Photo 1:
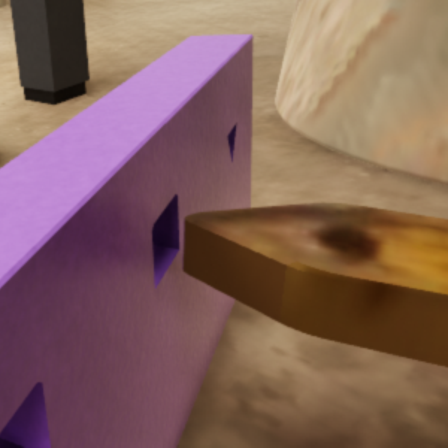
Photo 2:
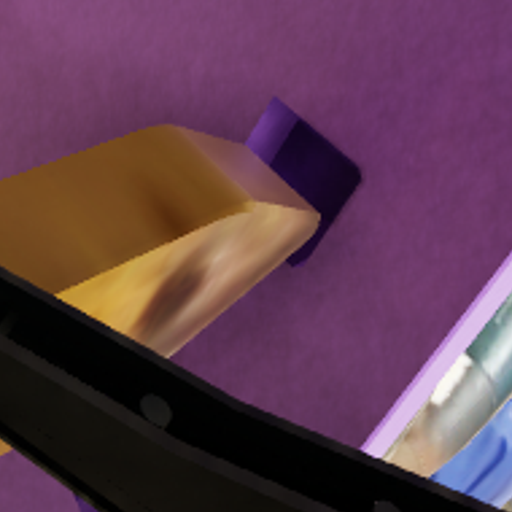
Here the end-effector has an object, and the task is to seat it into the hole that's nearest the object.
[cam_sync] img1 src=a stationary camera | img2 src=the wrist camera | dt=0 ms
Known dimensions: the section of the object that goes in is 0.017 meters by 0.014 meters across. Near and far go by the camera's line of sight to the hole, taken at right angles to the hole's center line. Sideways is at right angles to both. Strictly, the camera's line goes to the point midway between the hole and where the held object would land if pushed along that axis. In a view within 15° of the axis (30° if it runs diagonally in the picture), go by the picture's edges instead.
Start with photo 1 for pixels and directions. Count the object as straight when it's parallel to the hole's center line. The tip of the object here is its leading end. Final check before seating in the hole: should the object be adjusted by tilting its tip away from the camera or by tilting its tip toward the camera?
It should be adjusted by tilting its tip 5.3° away from the camera.
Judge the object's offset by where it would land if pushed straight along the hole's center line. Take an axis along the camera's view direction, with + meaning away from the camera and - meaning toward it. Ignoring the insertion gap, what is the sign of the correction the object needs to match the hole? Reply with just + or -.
+
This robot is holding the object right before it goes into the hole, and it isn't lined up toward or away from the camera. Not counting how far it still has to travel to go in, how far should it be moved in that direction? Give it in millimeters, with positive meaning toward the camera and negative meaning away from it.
-3 mm
